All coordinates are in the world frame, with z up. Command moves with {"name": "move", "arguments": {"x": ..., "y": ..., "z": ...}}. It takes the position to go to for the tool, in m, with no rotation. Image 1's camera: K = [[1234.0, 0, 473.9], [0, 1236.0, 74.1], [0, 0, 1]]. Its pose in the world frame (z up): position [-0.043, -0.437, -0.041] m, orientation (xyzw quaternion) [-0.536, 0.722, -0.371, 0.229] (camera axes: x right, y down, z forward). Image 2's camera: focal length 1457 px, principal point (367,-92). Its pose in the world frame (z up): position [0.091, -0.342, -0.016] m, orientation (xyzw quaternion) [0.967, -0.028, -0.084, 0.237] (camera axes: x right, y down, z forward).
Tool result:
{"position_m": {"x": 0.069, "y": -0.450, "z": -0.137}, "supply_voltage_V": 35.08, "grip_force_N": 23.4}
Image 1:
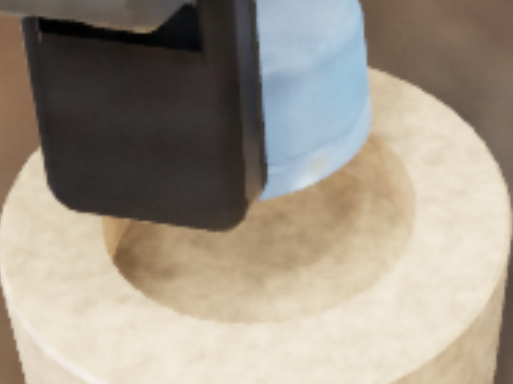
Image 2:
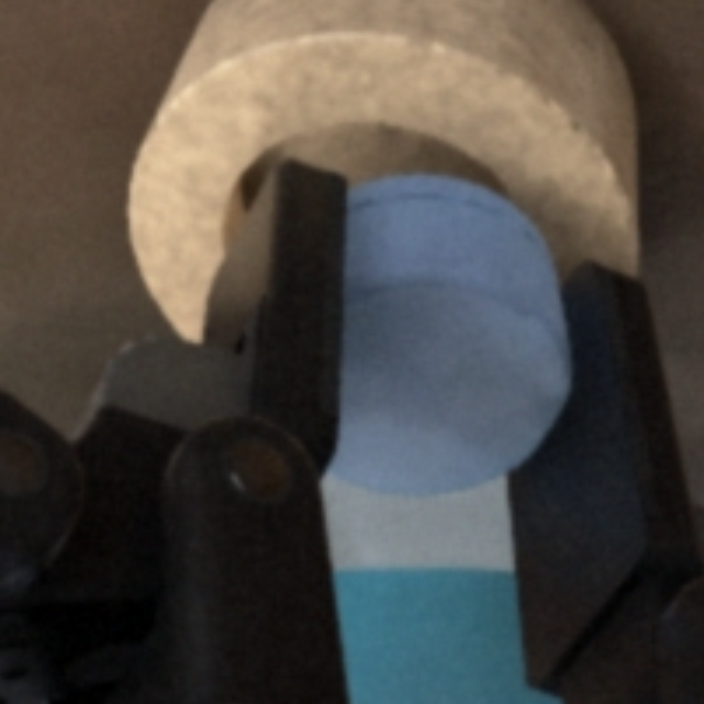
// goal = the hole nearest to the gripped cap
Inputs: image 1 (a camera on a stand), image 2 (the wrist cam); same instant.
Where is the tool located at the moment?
{"x": 0.069, "y": -0.450, "z": -0.137}
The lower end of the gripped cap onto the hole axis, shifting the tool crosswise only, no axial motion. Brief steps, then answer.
Now at {"x": 0.069, "y": -0.450, "z": -0.137}
Move by {"x": -0.005, "y": -0.001, "z": 0.000}
x: 0.069 - 0.005 = 0.064
y: -0.450 - 0.001 = -0.451
z: -0.137 + 0.000 = -0.137
Answer: {"name": "move", "arguments": {"x": 0.064, "y": -0.451, "z": -0.137}}
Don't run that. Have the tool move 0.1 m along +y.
{"name": "move", "arguments": {"x": 0.069, "y": -0.350, "z": -0.137}}
